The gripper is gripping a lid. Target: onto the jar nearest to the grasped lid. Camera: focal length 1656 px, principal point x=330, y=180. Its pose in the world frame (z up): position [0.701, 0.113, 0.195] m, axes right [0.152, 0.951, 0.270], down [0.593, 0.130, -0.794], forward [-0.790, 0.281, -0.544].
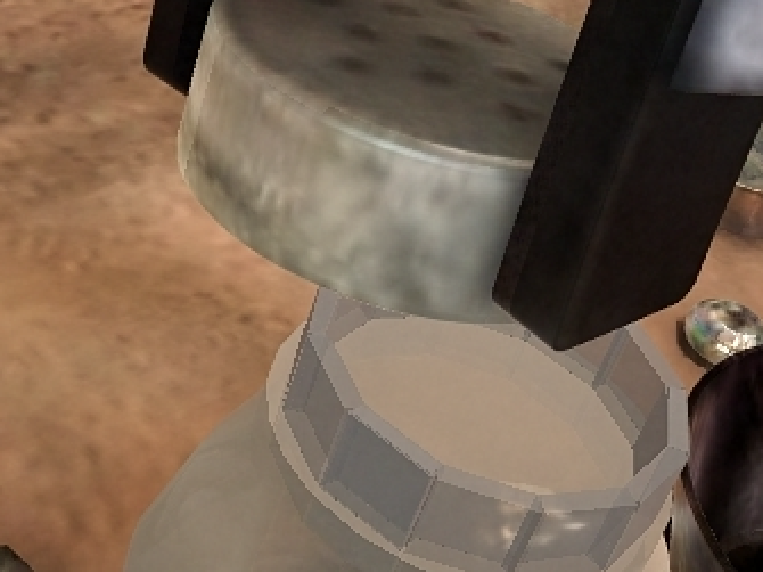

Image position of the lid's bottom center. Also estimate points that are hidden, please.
x=393, y=203
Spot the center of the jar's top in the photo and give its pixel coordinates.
x=502, y=361
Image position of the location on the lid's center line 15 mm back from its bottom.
x=440, y=56
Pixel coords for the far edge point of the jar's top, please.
x=536, y=257
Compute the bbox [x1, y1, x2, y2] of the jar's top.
[313, 236, 689, 511]
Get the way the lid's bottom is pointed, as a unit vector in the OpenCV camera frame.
[-0.26, 0.86, 0.44]
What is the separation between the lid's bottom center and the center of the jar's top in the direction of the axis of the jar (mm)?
5.2 mm
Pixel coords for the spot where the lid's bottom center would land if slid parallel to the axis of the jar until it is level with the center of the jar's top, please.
x=377, y=248
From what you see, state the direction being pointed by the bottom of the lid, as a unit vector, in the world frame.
[0.13, -0.01, -0.99]
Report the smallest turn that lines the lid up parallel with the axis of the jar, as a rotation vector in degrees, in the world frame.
[1, 7, 0]
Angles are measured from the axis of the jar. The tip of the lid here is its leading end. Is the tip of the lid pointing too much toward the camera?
Yes
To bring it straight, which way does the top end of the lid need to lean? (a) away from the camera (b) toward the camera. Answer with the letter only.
b
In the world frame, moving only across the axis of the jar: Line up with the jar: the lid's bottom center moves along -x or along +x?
+x
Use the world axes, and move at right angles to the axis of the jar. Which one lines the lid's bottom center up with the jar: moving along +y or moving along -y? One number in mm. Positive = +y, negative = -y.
+9.0
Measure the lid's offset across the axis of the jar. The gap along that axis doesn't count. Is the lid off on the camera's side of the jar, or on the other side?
the other side
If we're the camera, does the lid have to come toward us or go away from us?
toward us
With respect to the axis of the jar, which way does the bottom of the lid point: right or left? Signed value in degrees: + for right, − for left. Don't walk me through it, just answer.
+3
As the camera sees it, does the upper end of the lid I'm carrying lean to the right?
No
